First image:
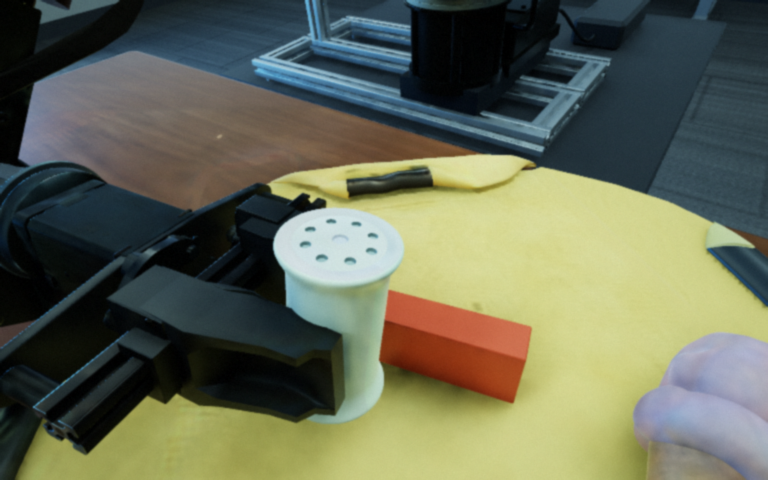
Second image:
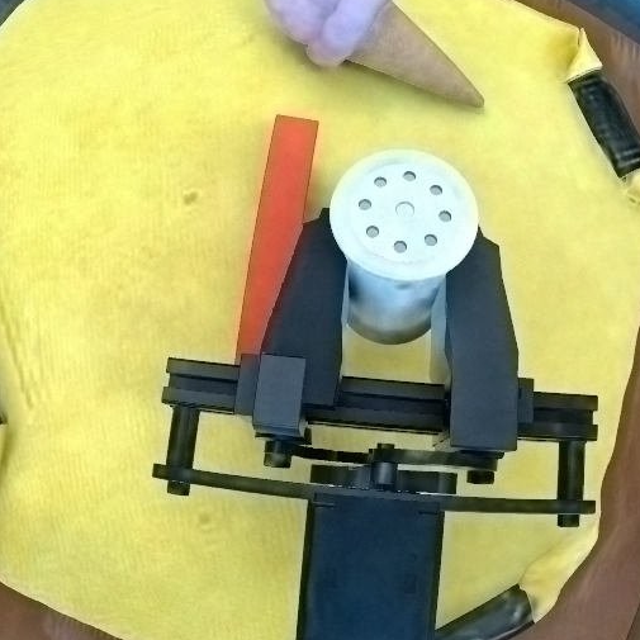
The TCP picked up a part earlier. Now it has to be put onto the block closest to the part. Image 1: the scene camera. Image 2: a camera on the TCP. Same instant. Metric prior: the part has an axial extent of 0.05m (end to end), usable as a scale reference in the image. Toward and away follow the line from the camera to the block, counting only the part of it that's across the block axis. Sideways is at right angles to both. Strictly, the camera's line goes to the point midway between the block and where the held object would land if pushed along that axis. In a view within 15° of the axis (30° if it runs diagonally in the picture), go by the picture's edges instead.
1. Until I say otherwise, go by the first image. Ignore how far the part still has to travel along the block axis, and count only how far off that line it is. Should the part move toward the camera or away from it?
away
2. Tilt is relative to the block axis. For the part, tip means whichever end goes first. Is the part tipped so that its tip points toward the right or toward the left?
Its tip points toward the left.
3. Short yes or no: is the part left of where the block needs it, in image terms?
Yes
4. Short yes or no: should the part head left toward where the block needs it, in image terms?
No
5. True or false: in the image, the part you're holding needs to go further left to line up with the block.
False
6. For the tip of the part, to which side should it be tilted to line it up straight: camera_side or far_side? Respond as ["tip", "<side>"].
["tip", "far_side"]
